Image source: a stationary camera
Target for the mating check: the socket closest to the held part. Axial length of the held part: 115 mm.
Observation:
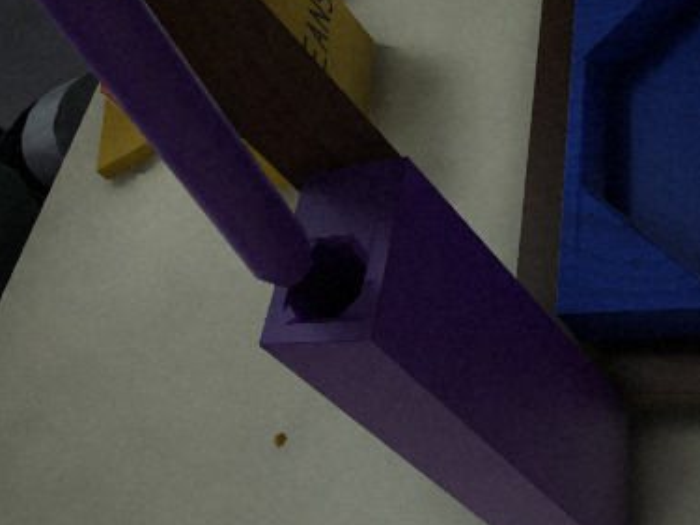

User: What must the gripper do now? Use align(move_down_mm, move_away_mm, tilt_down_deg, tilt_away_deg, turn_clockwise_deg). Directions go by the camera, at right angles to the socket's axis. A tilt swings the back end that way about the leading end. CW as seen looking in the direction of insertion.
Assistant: align(-2.3, -2.5, 8, 6, 0)

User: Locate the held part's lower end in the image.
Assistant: (290, 266)

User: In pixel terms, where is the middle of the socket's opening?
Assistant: (327, 278)

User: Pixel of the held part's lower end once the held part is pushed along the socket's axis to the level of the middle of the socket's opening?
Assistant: (308, 282)
